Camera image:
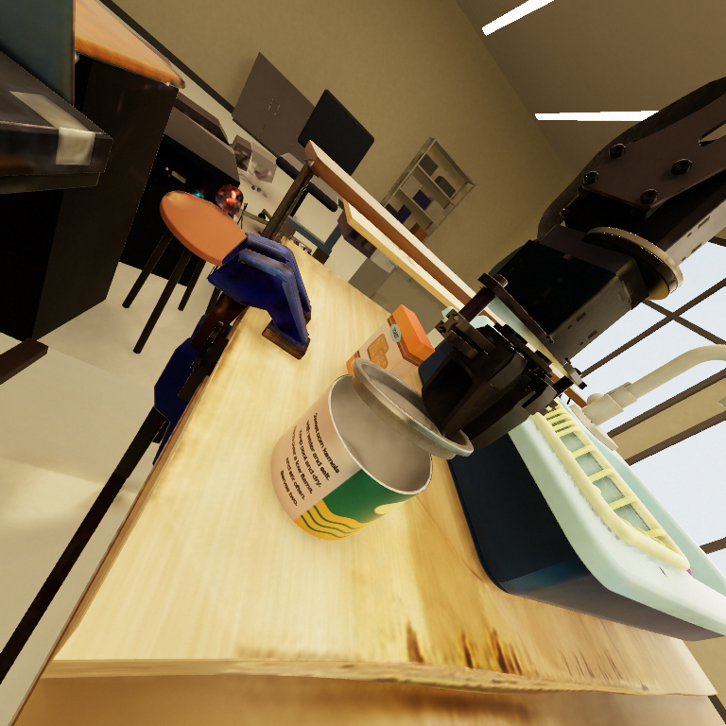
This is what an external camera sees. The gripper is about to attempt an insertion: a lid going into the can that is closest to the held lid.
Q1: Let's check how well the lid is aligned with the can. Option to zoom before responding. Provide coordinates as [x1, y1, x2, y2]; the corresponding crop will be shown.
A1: [250, 310, 460, 520]
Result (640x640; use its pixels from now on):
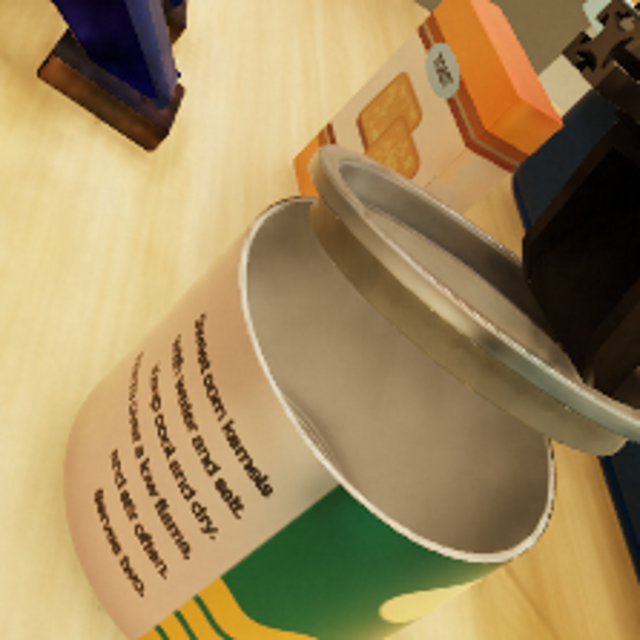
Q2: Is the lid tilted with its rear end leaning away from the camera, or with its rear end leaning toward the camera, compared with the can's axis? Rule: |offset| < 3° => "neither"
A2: away
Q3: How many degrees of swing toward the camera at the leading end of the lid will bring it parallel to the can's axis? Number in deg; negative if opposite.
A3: -14
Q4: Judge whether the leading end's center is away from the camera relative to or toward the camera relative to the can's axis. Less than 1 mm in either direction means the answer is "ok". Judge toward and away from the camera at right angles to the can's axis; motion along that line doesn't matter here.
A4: away
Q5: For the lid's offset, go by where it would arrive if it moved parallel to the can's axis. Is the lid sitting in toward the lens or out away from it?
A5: out
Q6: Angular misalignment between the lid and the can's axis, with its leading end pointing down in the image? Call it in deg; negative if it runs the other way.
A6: 12
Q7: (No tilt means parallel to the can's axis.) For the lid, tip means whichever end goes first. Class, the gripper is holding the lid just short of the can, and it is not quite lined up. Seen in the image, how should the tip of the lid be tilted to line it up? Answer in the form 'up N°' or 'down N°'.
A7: up 12°
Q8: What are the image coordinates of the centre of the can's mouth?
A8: [408, 357]
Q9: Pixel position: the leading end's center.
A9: [461, 318]
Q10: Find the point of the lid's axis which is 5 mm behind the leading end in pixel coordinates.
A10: [480, 293]
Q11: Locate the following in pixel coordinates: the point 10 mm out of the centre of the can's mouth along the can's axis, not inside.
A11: [451, 321]
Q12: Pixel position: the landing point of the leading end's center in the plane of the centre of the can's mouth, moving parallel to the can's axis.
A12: [418, 353]
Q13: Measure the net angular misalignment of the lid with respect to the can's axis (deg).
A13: 19°
